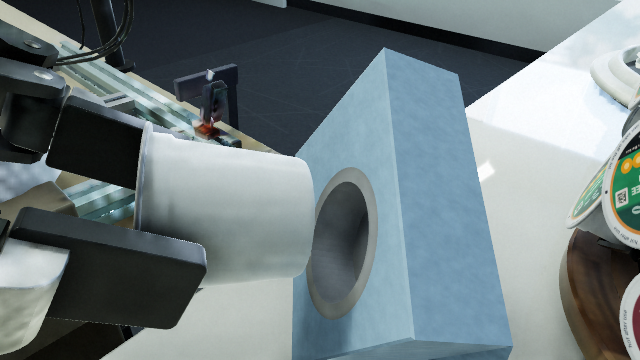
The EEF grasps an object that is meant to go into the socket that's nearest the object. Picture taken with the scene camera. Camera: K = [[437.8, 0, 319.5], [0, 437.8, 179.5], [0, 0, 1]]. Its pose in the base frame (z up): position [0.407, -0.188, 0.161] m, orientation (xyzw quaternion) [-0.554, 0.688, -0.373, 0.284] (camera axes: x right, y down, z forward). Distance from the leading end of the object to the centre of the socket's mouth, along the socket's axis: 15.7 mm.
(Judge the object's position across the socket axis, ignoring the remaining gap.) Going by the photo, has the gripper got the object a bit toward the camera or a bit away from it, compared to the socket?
A bit toward the camera, 4 mm.
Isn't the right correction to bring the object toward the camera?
No
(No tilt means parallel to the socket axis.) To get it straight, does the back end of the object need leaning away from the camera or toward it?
Toward the camera
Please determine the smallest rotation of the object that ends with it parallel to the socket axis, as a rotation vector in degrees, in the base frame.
[10, 0, 0]
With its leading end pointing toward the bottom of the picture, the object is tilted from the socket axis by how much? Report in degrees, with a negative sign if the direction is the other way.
-8
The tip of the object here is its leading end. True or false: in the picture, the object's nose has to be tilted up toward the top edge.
False
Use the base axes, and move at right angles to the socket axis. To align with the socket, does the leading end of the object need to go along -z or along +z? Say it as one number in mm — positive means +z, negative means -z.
-6
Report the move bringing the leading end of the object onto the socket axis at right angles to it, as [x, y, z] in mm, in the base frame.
[-0.4, 2.3, -6.0]
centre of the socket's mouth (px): (336, 241)
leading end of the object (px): (298, 217)
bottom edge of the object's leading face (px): (296, 277)
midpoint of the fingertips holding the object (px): (193, 222)
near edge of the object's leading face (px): (316, 219)
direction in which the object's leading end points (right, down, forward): [0.95, 0.05, 0.31]
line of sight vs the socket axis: 64°
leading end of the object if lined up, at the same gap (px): (291, 233)
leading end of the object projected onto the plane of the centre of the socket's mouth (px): (344, 225)
